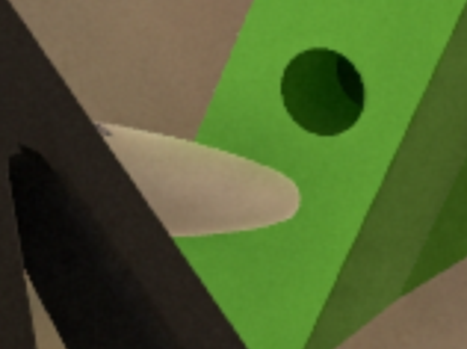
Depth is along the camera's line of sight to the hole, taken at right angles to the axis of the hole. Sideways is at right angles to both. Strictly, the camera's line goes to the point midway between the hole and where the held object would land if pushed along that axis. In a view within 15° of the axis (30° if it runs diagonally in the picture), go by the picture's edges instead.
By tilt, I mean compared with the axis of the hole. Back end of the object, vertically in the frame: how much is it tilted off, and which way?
14°, up
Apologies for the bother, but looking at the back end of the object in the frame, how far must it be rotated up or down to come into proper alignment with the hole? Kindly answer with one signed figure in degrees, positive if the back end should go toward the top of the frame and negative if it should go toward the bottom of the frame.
-14°
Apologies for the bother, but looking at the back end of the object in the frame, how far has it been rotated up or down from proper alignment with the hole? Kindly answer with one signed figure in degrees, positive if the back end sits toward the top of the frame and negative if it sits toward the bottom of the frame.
+14°
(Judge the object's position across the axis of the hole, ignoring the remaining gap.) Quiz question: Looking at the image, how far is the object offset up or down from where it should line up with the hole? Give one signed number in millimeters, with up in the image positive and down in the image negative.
-8.1 mm
